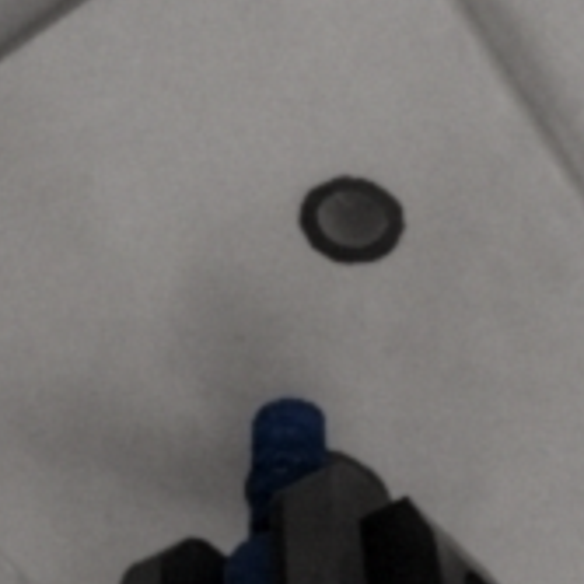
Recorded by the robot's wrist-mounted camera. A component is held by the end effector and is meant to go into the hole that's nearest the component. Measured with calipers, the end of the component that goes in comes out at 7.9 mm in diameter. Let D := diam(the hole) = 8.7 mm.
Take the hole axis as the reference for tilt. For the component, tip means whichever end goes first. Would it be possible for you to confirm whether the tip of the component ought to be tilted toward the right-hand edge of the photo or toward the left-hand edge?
It ought to be tilted toward the right-hand edge.
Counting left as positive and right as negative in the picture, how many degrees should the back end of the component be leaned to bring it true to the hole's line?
11°
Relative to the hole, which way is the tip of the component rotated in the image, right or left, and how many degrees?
Left, 11 degrees
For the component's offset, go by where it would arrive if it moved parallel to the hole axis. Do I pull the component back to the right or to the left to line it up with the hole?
right
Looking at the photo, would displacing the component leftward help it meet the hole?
No
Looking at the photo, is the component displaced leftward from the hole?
Yes
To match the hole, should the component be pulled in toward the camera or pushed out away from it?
Pulled in
